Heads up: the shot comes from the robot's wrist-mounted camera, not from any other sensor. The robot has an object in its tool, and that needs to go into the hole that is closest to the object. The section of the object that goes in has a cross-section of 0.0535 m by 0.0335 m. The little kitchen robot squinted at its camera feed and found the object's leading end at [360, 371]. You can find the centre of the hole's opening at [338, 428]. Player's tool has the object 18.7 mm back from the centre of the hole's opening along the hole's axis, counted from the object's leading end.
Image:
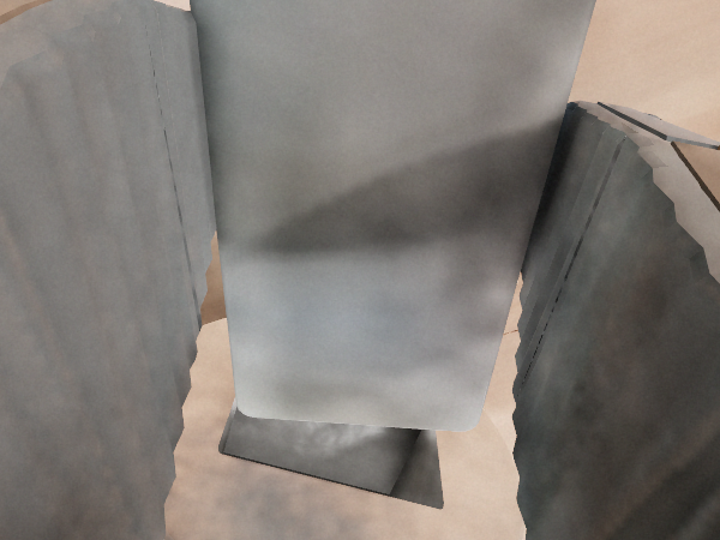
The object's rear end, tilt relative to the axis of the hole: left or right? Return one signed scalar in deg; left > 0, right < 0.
+12
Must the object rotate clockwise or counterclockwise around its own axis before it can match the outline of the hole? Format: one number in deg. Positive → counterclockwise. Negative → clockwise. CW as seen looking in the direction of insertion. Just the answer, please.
-1
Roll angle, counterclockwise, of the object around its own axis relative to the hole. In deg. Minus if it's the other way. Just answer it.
+1
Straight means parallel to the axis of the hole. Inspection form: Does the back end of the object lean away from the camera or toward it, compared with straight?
The back end leans 12° toward the camera.
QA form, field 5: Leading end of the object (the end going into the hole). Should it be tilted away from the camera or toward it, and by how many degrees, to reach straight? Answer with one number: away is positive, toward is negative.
-12°
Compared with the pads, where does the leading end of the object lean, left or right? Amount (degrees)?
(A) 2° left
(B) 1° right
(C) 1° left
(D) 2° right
D
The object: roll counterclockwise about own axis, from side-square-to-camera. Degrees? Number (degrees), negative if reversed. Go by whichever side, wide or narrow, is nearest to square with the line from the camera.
+1
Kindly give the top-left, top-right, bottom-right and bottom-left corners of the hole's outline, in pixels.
[248, 358], [433, 409], [445, 510], [215, 452]
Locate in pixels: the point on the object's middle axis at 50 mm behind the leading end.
[374, 191]
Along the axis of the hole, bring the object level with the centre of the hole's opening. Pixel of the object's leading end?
[338, 426]
